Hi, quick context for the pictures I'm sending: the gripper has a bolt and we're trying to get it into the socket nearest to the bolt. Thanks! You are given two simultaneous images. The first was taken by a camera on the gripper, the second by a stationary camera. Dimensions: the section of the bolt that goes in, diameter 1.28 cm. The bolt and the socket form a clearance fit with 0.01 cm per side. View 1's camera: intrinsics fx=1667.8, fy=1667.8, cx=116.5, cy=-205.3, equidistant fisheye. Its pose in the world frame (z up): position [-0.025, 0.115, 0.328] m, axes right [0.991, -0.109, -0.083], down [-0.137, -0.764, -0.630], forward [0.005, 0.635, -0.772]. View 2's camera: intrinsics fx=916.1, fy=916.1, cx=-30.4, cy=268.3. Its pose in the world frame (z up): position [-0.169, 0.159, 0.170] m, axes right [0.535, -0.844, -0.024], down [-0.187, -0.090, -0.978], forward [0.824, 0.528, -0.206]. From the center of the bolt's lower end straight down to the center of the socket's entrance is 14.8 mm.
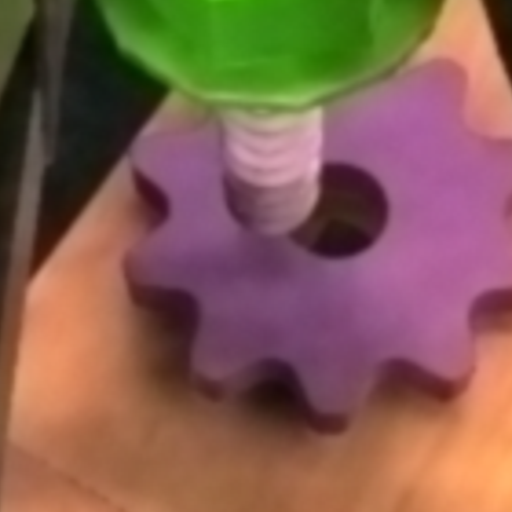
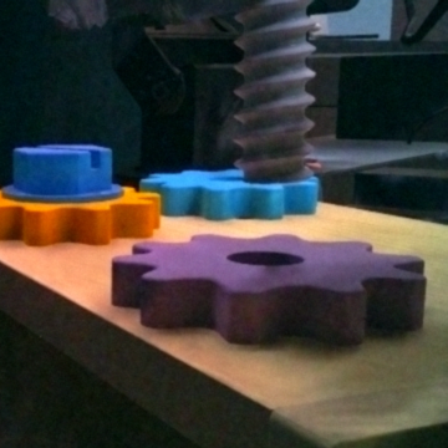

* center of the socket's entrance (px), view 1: (334, 209)
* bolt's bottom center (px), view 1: (271, 195)
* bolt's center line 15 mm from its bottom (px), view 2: (278, 90)

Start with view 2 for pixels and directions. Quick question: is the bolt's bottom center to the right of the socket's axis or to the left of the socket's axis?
right
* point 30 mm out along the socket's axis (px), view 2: (272, 88)

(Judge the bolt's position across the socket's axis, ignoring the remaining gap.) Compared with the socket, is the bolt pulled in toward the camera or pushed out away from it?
Pulled in

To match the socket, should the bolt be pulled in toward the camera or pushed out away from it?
Pushed out
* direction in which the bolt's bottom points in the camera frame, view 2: [0.05, 0.98, 0.18]

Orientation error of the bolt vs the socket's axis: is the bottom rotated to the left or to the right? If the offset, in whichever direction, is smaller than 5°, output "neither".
neither

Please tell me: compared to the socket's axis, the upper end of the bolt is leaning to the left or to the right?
left
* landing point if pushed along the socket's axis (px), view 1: (271, 246)
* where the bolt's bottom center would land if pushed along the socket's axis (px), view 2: (273, 268)
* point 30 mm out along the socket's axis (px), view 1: (342, 94)
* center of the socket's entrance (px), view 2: (264, 258)
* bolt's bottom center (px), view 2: (277, 182)
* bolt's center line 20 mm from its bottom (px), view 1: (270, 109)
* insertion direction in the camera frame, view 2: [0.02, 0.98, 0.21]

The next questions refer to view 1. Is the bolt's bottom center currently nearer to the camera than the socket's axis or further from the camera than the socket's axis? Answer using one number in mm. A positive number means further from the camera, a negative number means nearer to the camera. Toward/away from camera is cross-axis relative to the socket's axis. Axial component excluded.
-5.3
